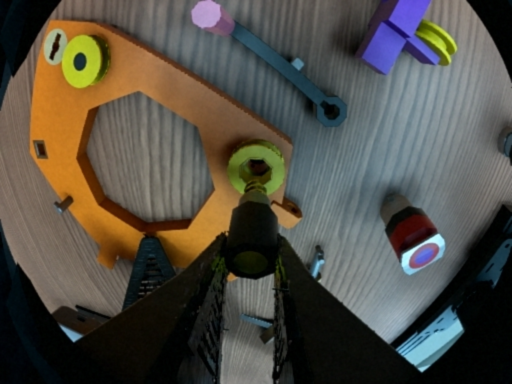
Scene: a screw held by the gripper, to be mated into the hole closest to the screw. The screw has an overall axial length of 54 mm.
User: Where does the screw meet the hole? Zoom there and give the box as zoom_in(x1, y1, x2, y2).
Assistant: zoom_in(180, 130, 300, 250)
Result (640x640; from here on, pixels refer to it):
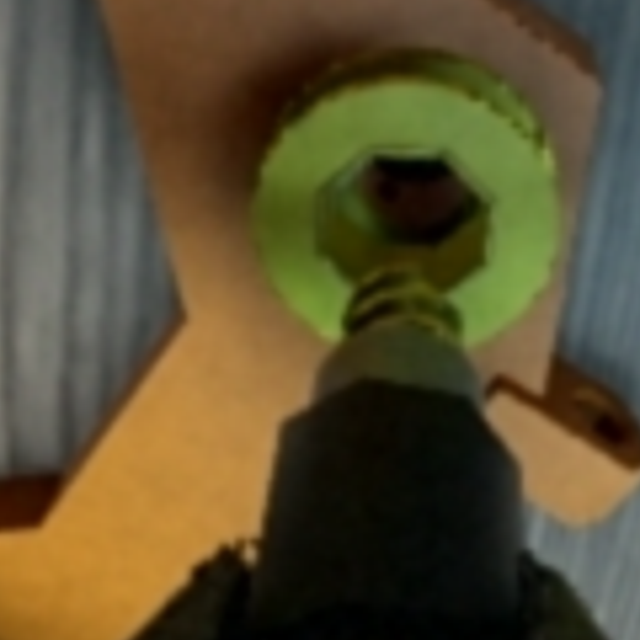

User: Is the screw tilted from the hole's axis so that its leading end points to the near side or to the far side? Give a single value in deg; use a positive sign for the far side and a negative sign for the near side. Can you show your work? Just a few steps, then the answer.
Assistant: If it were straight, the screw would be seen about 31° from end-on
It's seen about 32° from end-on
Its tail end leans 32 - 31 = 1° to the far side, so its leading end points to the near side
=> -1
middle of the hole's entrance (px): [404, 229]
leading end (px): [403, 309]
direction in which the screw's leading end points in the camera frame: [0.03, -0.54, 0.84]
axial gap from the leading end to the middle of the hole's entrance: 11.6 mm
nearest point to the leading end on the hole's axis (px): [399, 281]
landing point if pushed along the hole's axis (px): [408, 255]
